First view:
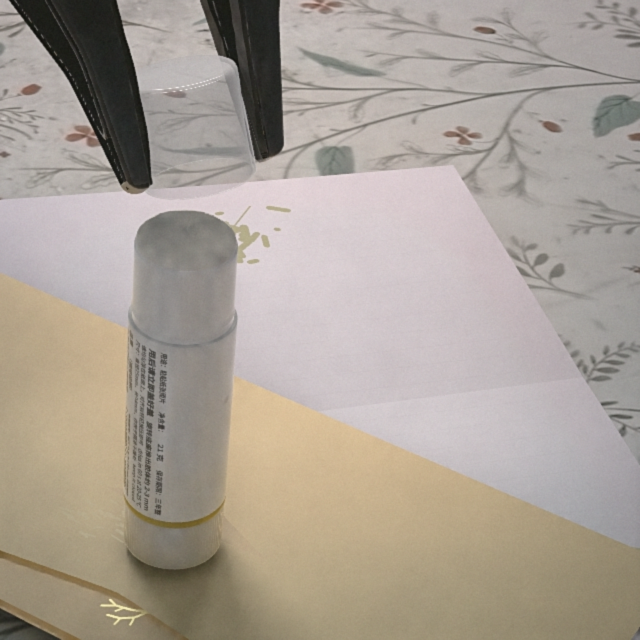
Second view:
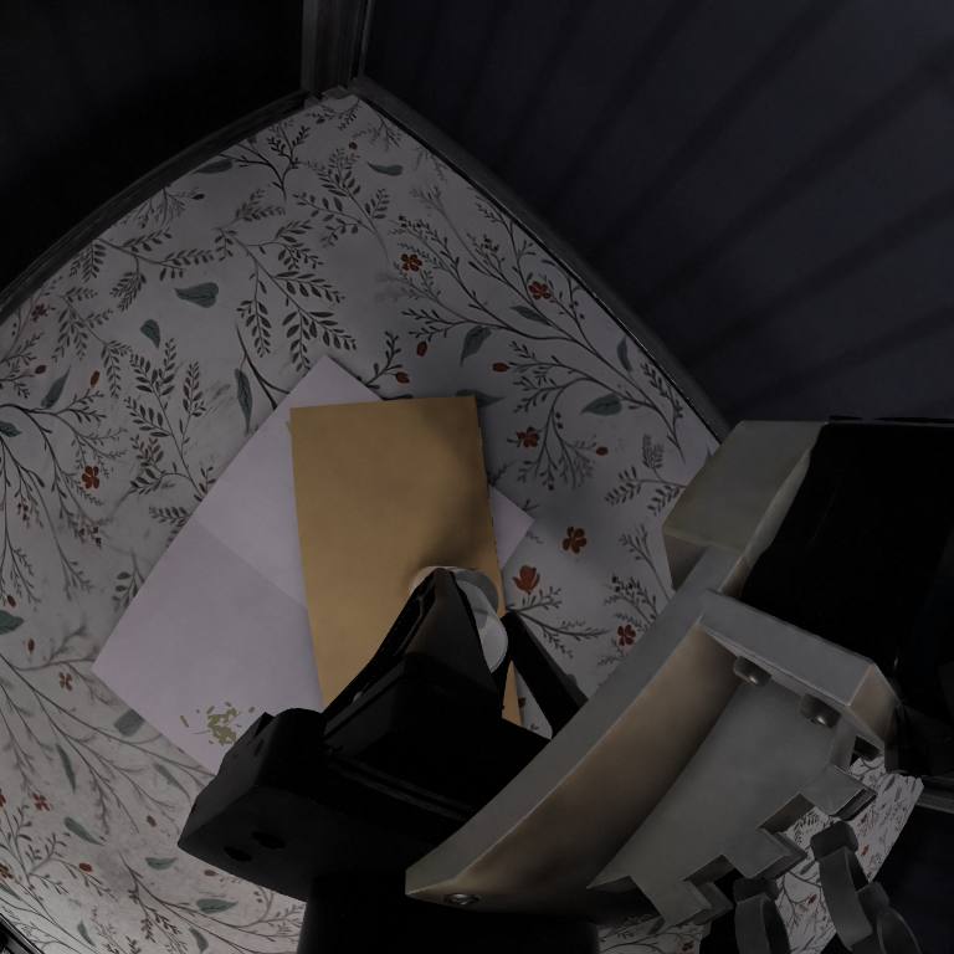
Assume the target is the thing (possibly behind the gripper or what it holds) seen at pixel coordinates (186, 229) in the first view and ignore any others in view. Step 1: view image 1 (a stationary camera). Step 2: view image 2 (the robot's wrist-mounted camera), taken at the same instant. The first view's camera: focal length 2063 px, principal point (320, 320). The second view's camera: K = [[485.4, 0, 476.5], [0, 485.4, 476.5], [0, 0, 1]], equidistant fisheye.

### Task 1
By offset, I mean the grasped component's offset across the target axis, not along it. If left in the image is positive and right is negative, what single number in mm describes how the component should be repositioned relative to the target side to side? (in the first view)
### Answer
+2.4 mm

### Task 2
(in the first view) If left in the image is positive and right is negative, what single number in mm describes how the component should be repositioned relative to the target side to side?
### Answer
+2.4 mm

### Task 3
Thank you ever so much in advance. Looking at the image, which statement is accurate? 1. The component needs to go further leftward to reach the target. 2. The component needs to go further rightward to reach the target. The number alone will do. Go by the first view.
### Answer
1

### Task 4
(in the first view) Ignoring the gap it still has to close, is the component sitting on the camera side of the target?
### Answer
No

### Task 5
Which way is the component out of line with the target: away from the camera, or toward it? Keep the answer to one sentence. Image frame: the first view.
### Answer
It is out of line away from the camera.

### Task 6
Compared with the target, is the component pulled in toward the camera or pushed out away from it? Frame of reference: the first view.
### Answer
Pushed out

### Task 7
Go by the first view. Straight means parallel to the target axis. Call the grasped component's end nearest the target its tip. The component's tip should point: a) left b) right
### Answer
a

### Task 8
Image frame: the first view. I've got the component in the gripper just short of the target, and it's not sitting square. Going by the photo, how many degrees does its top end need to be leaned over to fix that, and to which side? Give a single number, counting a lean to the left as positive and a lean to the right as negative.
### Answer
-13°

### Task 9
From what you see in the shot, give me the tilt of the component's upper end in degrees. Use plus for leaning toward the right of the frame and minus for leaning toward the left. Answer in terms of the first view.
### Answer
-13°

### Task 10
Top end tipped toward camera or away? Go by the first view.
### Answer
away
